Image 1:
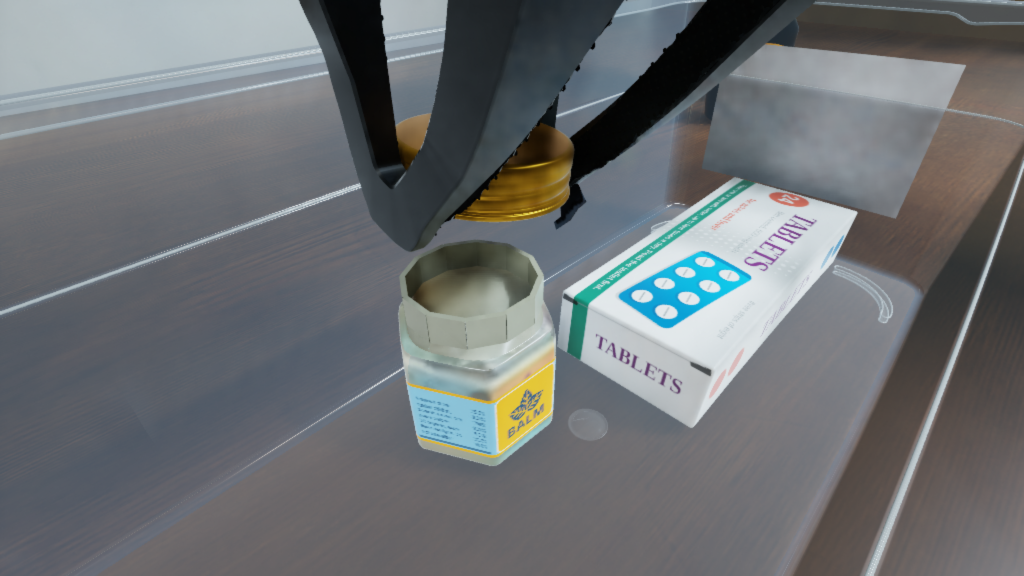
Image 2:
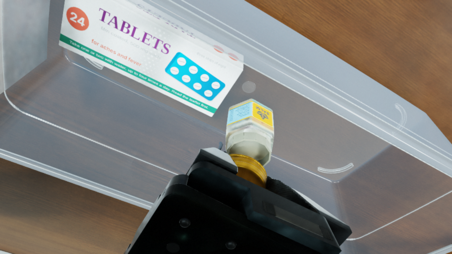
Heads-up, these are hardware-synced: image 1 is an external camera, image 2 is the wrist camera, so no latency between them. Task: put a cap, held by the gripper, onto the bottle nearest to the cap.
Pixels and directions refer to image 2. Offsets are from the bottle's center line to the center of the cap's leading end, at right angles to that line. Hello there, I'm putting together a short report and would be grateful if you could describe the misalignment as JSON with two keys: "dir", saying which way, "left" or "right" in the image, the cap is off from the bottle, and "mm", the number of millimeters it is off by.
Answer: {"dir": "left", "mm": 7.0}
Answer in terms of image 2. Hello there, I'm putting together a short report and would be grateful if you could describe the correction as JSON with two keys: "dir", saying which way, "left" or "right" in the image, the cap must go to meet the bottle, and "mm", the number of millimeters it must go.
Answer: {"dir": "right", "mm": 7.0}
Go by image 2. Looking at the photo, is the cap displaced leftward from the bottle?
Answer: Yes
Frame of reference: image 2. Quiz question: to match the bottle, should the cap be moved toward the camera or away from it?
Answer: Away from it
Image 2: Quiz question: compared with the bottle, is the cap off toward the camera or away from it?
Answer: Toward it
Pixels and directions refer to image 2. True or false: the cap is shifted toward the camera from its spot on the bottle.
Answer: True
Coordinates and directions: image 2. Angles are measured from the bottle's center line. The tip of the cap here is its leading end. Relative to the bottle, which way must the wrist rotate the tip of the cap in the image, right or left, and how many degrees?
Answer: Left, 4 degrees
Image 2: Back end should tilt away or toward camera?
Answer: away
